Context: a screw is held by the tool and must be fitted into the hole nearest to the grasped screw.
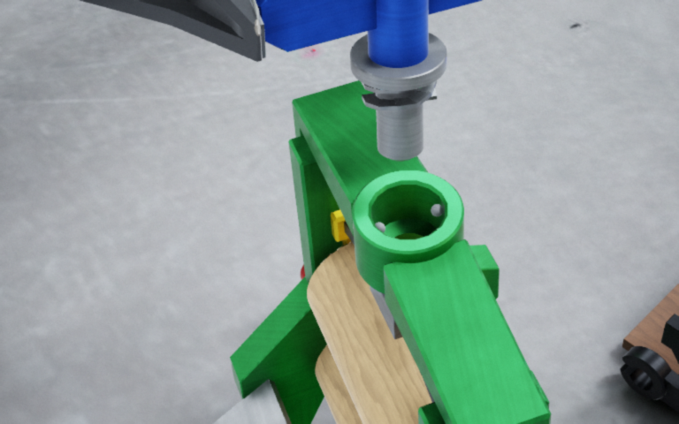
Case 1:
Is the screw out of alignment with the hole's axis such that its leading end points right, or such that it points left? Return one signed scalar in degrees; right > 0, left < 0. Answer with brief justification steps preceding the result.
Leading end at [400, 151]
30 mm back along its center line: [398, 53]
If it were straight, that would be at [396, 66]
The difference has a component of 2.0 px right
At about 4.06 px/mm, that's 2.0 / 4.06 = 0.5 mm
Its upper end leans asin(0.5 / 30) = 1° that way, so its leading end points left
=> -1
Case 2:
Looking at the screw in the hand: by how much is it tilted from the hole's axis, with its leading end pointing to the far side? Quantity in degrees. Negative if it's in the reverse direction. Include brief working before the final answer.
If it were straight, the screw would be seen about 44° from end-on
It's seen about 54° from end-on
Its upper end leans 54 - 44 = 10° to the far side, so its leading end points to the near side
=> -10
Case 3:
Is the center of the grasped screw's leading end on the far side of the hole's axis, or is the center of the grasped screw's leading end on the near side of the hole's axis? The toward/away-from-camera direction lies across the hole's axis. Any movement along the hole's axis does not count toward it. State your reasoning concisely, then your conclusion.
Leading end at [400, 151], hole at [408, 209]
Gap along the axis ≈ 18.0 mm
Pushed straight in, it lands at [402, 197]
Its miss has a component of 12.7 px to the far side
Scale that way ≈ 2.78 px/mm
Offset = 12.7 / 2.78 = 4.6 mm
=> far side
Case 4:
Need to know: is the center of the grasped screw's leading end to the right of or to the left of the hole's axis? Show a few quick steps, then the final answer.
Leading end at [400, 151], hole at [408, 209]
Gap along the axis ≈ 18.0 mm
Pushed straight in, it lands at [402, 197]
Its miss has a component of 5.1 px left
Scale that way ≈ 3.73 px/mm
Offset = 5.1 / 3.73 = 1.4 mm
=> left
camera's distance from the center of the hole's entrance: 39.5 cm
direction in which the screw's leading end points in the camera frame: [0.04, 0.79, 0.62]
